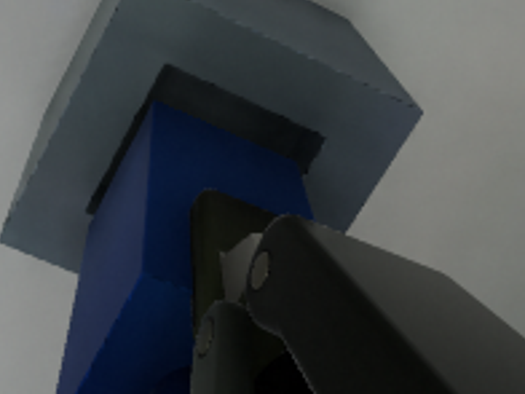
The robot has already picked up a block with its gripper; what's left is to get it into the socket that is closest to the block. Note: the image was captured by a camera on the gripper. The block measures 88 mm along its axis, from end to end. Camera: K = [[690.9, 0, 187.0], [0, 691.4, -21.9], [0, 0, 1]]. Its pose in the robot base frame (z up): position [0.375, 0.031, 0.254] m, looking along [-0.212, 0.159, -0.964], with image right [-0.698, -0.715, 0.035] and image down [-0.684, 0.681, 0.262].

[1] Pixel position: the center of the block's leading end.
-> (191, 194)

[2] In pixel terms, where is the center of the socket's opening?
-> (205, 175)

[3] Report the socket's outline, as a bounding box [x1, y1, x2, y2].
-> [84, 62, 328, 278]

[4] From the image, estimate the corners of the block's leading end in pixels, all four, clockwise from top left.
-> (154, 98), (297, 161), (225, 283), (87, 226)

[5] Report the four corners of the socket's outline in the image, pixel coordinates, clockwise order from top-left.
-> (164, 62), (328, 138), (241, 278), (84, 212)

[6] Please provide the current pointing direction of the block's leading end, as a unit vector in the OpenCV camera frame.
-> [-0.02, -0.27, 0.96]

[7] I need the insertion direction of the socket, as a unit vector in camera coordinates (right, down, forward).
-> [-0.04, -0.26, 0.96]

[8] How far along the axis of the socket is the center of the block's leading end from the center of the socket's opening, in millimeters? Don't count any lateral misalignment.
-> 0.7 mm

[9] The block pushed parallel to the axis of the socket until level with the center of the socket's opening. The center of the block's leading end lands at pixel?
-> (191, 193)

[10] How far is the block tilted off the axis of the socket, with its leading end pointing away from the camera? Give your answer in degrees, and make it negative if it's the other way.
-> 0

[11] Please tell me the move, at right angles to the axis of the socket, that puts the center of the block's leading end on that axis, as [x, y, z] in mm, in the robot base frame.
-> [1.3, -6.7, 0.0]

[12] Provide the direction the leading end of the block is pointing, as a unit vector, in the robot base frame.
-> [-0.01, -0.02, -1.00]

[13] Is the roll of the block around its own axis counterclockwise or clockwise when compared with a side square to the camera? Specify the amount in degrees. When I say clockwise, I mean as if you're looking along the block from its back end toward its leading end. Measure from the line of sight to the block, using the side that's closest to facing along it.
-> Clockwise, 28°

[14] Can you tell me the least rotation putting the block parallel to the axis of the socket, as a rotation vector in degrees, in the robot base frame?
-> [1, -1, 0]

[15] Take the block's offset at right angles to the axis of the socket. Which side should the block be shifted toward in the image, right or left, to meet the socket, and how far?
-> Right, 4.4 mm

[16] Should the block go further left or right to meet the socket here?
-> right

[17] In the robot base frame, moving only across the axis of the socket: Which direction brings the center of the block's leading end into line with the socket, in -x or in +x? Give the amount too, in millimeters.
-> +x, 1.3 mm

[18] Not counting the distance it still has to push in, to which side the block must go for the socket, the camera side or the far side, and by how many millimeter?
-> To the camera side, 5.2 mm.

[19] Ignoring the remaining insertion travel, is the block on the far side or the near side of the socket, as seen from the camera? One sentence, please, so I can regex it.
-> It is on the far side.
